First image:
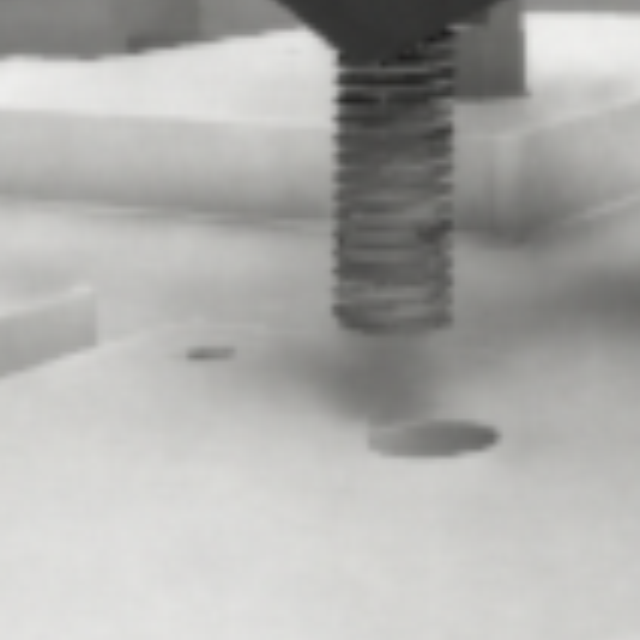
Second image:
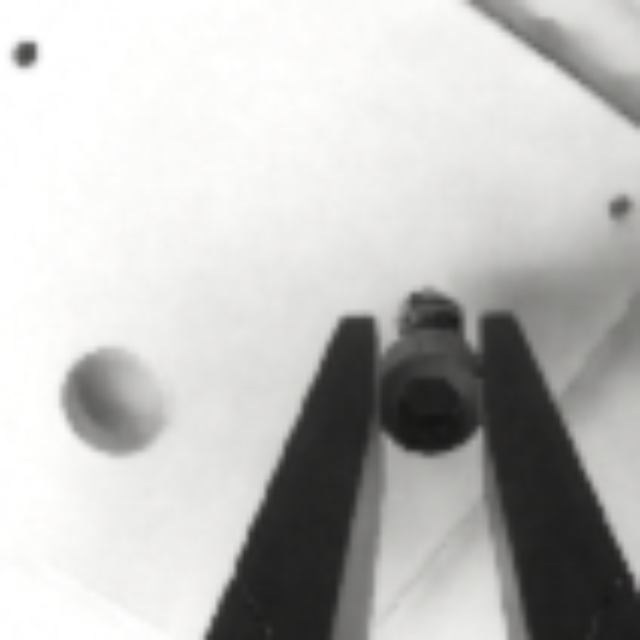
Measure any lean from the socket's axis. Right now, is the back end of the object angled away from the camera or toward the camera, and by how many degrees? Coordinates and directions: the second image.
Away from the camera, 2 degrees
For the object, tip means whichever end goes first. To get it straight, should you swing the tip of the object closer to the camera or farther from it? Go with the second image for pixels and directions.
farther
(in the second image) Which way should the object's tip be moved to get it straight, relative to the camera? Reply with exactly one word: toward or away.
away
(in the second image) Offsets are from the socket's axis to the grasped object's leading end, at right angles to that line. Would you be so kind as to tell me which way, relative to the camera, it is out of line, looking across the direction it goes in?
Toward the camera
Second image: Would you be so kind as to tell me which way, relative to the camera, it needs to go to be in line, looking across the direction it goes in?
Away from the camera
